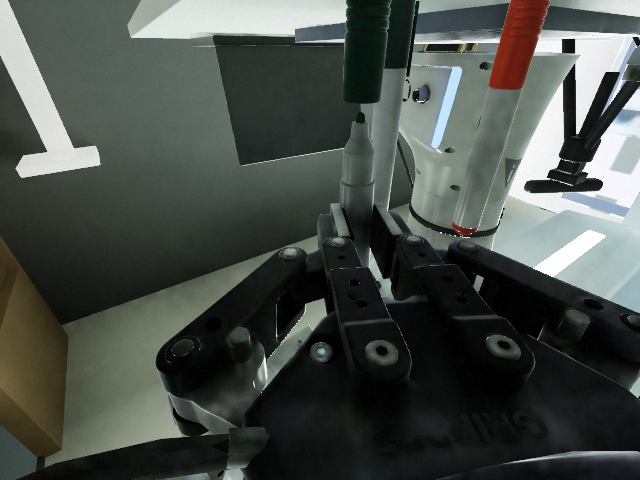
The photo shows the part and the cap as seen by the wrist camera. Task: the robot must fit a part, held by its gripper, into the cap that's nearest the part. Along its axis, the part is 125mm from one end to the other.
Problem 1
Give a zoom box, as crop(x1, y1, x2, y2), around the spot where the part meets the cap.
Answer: crop(310, 70, 420, 180)
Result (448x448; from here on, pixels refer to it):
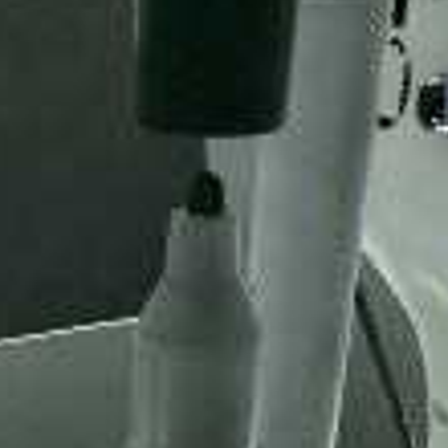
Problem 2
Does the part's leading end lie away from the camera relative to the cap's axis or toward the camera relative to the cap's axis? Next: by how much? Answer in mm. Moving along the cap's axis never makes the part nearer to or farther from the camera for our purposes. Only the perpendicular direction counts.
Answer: Unclear from this view: probably between 12 mm toward and 0 mm. I'd look again from closer, or from another side.
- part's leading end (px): (206, 172)
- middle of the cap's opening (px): (208, 124)
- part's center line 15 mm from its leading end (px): (200, 319)
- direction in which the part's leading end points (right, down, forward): [-0.02, -0.84, -0.53]
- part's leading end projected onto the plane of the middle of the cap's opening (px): (209, 127)
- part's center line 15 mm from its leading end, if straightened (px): (198, 318)
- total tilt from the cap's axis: 1°
